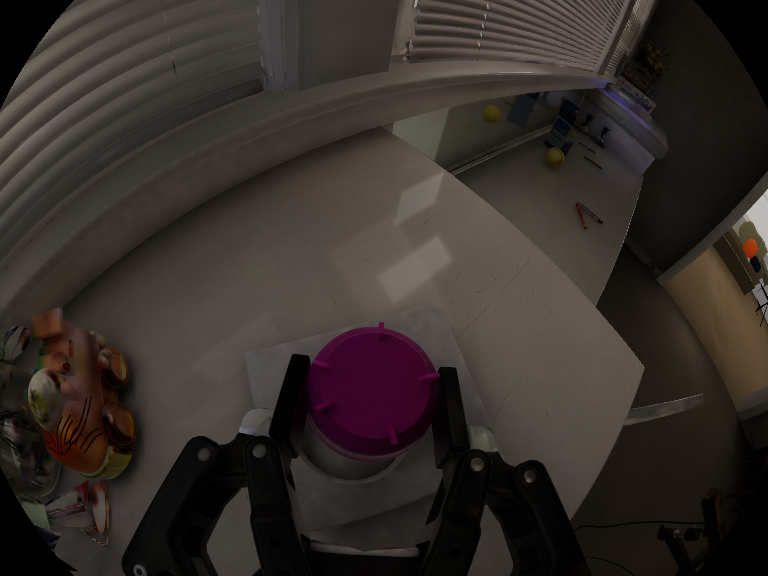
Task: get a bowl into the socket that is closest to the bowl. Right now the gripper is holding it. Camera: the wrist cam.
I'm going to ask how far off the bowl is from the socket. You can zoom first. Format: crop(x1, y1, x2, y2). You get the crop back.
crop(170, 230, 440, 500)
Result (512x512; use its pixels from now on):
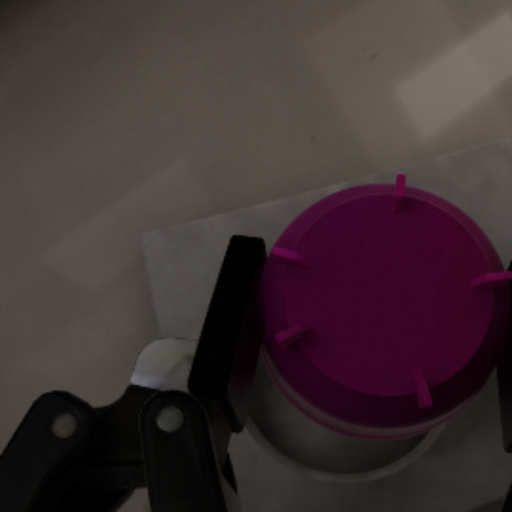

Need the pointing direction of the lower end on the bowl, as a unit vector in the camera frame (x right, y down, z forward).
[-0.10, 0.51, 0.86]

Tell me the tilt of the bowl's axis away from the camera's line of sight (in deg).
10

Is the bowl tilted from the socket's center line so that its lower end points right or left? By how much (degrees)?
1° right

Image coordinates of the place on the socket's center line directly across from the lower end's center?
(345, 368)

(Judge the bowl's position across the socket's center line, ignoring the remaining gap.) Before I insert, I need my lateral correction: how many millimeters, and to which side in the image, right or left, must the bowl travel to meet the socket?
8.1 mm, left

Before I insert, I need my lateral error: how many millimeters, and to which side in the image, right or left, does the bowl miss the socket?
8.1 mm, right

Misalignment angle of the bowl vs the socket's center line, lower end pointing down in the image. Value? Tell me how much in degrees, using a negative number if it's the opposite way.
1

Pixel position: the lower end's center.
(380, 317)

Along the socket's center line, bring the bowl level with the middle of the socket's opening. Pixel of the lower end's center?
(374, 328)

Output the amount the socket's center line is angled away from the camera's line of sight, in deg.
2

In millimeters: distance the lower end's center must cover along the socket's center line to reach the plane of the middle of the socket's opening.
Unclear from nearly end-on: probably 20 to 37 mm. A look from the side would help.

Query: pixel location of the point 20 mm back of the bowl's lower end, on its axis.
(385, 302)

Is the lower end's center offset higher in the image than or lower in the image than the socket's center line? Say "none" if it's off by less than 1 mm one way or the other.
higher

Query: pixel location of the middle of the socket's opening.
(344, 371)

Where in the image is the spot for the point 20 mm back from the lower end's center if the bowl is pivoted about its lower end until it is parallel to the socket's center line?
(387, 305)

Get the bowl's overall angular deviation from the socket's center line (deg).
2

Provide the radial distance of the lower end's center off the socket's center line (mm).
15.0
